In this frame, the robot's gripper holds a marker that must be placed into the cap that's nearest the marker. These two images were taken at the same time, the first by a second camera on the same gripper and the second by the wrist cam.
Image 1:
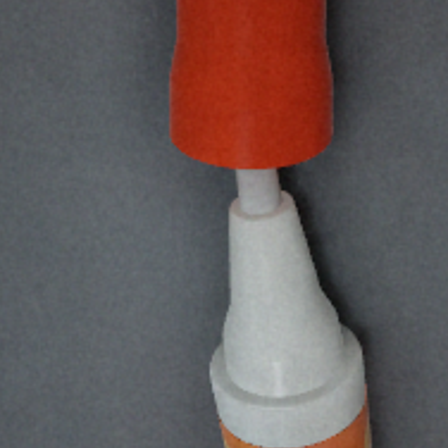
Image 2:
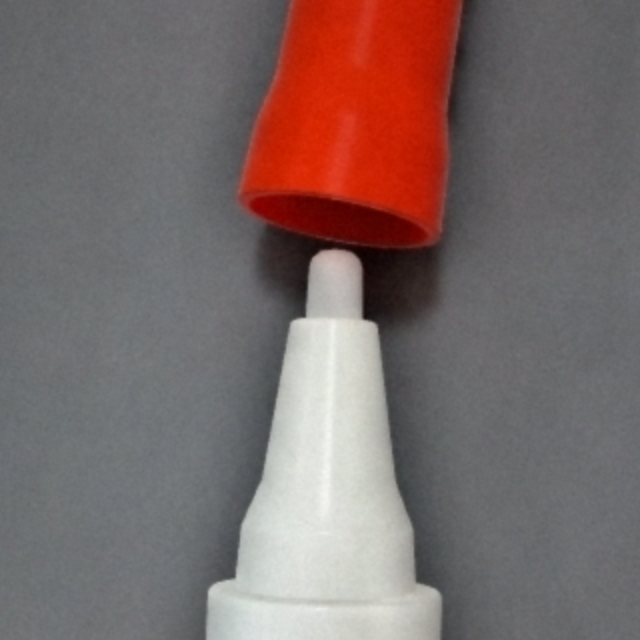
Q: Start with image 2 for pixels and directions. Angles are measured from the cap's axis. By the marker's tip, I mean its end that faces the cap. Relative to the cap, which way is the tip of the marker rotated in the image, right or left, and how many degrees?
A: Left, 8 degrees
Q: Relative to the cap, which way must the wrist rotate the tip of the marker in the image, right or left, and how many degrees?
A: Right, 8 degrees
